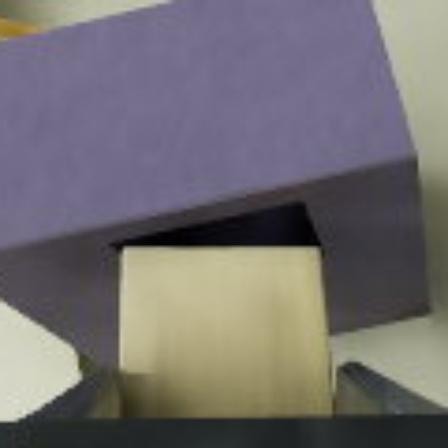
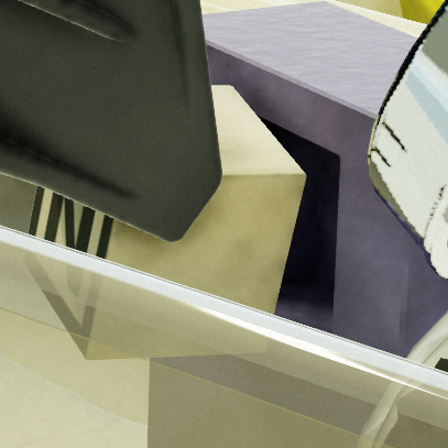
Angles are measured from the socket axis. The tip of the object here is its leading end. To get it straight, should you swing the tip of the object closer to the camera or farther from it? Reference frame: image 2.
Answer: farther

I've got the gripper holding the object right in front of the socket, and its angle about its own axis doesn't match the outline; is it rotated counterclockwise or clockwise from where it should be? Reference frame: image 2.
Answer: It's rotated 12° clockwise from where it should be.

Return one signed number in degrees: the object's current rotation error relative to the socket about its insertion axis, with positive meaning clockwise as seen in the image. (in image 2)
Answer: 12

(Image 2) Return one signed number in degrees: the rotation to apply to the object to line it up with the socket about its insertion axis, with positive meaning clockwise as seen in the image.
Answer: -12

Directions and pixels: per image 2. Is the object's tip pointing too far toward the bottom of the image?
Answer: Yes

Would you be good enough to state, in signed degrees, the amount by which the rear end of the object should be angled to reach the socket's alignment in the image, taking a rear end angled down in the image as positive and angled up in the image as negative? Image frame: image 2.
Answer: +7°

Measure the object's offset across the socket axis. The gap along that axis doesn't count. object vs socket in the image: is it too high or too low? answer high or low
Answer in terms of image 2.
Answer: high

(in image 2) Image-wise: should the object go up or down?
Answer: Down
